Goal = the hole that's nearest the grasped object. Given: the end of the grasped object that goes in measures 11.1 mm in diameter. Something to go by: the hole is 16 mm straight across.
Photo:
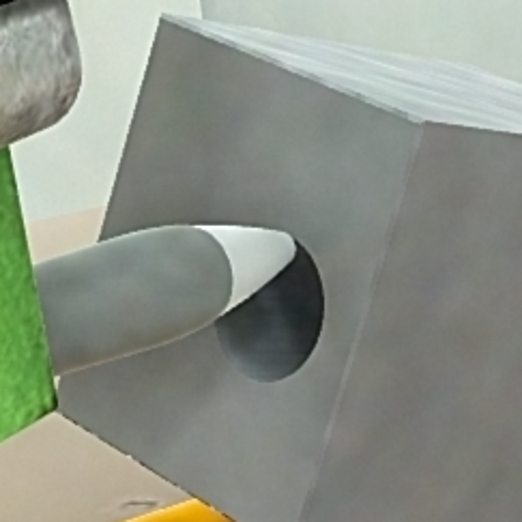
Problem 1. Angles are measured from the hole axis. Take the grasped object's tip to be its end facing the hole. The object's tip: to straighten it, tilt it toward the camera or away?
Toward, by 9°.

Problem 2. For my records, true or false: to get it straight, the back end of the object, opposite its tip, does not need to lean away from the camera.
False

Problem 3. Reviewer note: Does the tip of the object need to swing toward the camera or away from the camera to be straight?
The tip needs to swing 9° toward the camera.

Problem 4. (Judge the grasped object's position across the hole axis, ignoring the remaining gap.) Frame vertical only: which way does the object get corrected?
Toward the bottom

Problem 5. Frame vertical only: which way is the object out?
Toward the top

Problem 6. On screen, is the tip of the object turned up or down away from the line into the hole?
up

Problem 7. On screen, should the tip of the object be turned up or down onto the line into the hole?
down

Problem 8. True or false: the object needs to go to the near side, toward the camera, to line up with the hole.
False

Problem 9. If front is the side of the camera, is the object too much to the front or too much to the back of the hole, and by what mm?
Too much to the front, 4 mm.
